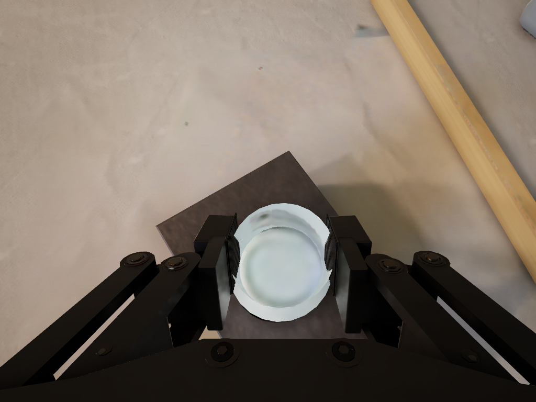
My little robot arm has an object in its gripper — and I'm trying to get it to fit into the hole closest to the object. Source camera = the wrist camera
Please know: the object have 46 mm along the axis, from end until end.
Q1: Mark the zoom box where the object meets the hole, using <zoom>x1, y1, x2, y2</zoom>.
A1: <zoom>180, 190, 360, 370</zoom>
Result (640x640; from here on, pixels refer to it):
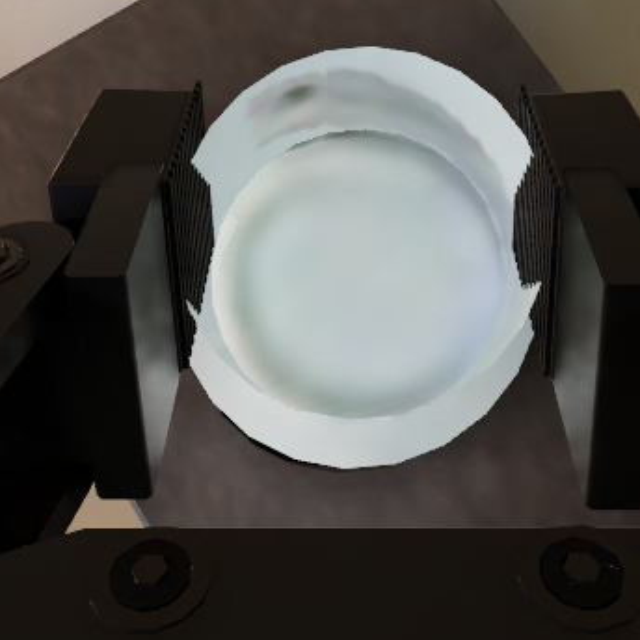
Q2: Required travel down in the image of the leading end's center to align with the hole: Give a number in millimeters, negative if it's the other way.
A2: 0.1
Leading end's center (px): (354,295)
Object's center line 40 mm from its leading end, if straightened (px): (418,239)
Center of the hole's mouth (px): (349,298)
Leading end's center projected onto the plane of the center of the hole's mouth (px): (351,297)
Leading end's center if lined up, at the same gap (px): (351,295)
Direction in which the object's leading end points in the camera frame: [0.04, 0.34, 0.94]
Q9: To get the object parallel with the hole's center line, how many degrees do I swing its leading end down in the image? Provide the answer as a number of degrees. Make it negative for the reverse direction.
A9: 0.2
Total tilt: 7.7°
